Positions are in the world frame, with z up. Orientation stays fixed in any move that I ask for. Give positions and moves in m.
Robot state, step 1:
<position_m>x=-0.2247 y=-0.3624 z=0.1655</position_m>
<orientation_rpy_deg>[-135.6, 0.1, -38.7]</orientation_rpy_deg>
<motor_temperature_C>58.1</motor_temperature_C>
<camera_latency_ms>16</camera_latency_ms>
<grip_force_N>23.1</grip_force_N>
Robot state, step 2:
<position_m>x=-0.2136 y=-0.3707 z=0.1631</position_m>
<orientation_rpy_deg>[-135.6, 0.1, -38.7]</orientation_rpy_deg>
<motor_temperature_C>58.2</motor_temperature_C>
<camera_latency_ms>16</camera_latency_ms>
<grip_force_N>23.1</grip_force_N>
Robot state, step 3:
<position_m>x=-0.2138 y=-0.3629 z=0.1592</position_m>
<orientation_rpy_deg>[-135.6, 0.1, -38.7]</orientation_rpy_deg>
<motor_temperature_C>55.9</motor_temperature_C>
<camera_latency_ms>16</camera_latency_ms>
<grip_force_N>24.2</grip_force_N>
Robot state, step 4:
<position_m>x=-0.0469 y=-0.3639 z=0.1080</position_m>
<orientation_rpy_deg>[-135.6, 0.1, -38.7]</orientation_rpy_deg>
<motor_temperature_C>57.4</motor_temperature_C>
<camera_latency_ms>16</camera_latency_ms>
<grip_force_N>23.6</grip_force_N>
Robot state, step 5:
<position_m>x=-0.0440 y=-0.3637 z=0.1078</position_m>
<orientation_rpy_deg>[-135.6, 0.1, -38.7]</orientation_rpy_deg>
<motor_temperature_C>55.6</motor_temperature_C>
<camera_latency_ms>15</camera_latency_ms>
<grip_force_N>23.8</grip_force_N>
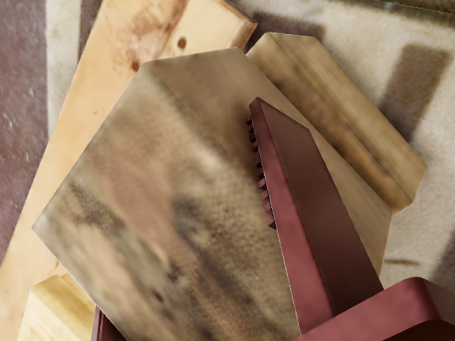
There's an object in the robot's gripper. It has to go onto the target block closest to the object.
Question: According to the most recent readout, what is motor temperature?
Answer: 55.6 C
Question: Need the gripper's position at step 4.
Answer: x=-0.0469 y=-0.3639 z=0.1080
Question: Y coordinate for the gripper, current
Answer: -0.3637
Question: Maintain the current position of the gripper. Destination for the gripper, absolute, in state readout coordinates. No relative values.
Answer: x=-0.0440 y=-0.3637 z=0.1078
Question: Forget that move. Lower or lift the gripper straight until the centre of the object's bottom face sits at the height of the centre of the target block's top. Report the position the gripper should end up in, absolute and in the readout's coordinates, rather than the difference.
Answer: x=-0.0440 y=-0.3637 z=0.1024
